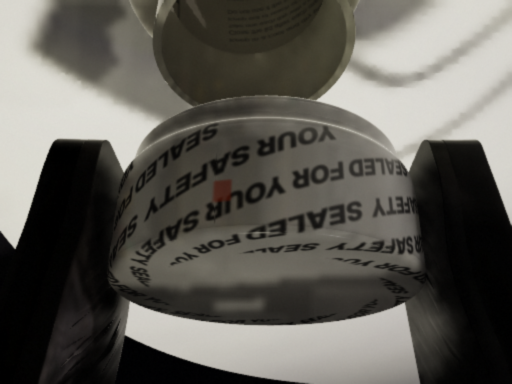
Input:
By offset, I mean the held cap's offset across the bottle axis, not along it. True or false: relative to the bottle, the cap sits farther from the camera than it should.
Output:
True

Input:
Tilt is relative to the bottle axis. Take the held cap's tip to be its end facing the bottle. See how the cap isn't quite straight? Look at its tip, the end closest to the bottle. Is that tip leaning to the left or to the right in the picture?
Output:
Right

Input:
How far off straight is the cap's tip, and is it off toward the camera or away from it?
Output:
6.4°, toward the camera
